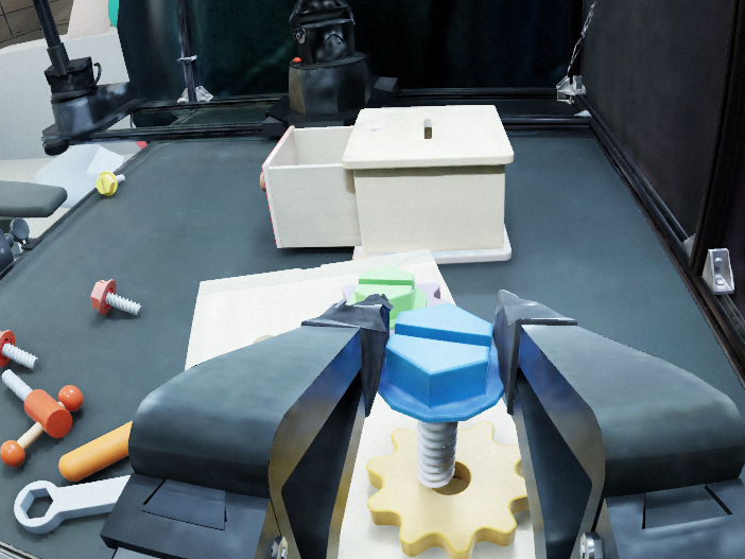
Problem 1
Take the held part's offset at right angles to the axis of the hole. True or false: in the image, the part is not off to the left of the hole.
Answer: False

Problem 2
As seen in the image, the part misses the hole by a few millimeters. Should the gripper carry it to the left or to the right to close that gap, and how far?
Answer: To the right, 4 mm

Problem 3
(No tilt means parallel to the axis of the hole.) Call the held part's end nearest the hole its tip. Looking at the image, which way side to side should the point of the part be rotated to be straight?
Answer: Right
